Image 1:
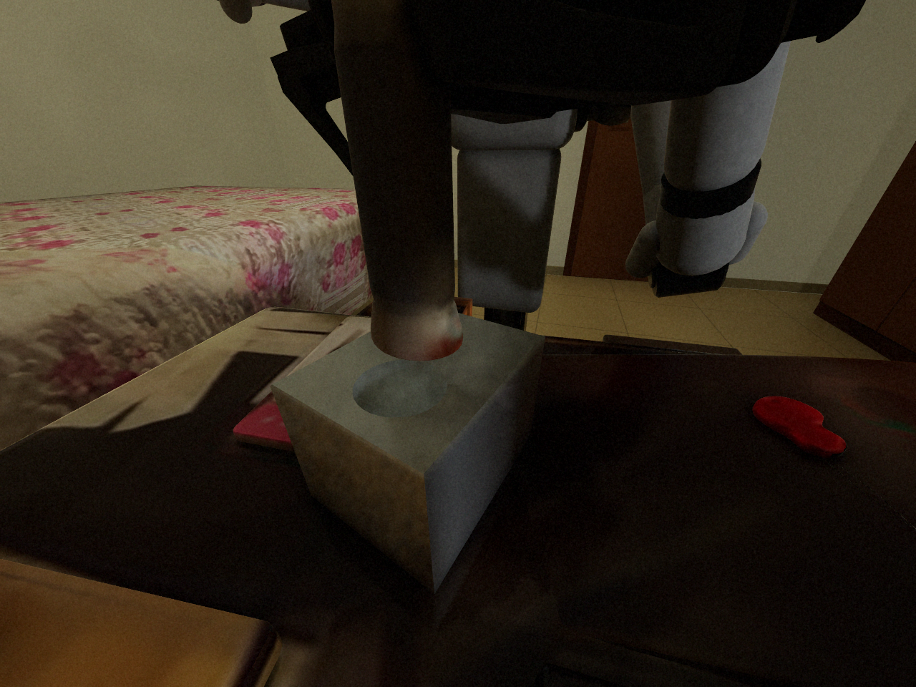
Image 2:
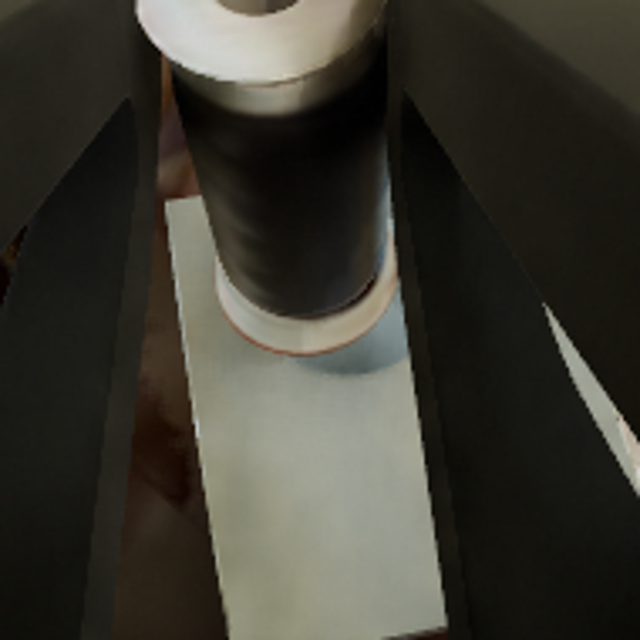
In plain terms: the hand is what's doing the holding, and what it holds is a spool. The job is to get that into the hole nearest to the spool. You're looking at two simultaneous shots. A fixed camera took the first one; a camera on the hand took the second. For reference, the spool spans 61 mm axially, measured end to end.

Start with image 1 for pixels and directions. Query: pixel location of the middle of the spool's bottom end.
(418, 338)
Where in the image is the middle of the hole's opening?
(400, 385)
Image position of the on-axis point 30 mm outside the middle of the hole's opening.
(386, 268)
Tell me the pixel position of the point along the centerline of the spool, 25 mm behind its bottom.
(411, 223)
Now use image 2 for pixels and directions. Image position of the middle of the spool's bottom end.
(305, 279)
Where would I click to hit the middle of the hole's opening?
(349, 291)
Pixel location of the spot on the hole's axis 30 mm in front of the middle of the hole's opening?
(342, 196)
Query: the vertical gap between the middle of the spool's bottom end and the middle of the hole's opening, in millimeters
13.9
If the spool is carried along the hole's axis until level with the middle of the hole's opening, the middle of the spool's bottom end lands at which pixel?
(311, 316)
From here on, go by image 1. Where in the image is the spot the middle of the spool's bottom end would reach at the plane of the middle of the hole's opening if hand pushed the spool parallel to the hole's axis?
(422, 387)
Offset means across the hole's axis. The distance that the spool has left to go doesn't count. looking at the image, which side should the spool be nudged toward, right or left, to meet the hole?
left
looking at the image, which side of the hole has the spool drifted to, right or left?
right
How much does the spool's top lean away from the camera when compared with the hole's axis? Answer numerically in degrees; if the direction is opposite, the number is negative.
0
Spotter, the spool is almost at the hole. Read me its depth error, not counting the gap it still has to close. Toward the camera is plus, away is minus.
+1.8 mm
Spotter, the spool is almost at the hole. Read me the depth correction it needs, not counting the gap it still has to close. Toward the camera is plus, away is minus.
-1.8 mm
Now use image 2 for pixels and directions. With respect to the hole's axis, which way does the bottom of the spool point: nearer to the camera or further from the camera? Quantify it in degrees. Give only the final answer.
0°
